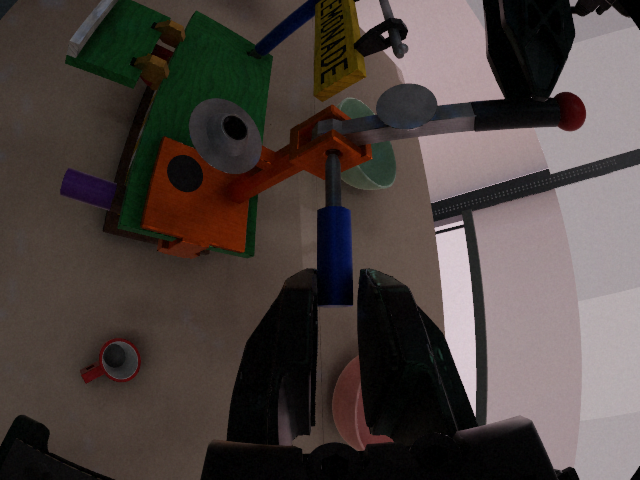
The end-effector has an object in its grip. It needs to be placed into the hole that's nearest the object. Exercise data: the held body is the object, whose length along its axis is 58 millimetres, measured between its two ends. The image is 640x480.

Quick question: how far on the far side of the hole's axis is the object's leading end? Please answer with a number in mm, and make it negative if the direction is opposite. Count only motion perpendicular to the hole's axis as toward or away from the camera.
-4.7
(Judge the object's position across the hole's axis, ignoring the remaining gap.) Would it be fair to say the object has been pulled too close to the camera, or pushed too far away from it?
pulled
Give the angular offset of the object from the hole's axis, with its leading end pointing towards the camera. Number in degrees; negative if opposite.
0
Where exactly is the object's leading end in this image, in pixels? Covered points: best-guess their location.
[332, 155]
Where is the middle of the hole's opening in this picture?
[333, 154]
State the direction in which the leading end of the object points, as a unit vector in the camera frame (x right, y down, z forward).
[0.00, -0.96, 0.29]
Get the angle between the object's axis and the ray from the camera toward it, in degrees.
57°
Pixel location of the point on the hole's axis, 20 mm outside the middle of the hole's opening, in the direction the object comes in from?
[333, 197]
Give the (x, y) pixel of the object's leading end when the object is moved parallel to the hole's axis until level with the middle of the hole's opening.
[332, 148]
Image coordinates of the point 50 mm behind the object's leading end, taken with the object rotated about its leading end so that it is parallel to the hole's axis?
[334, 282]
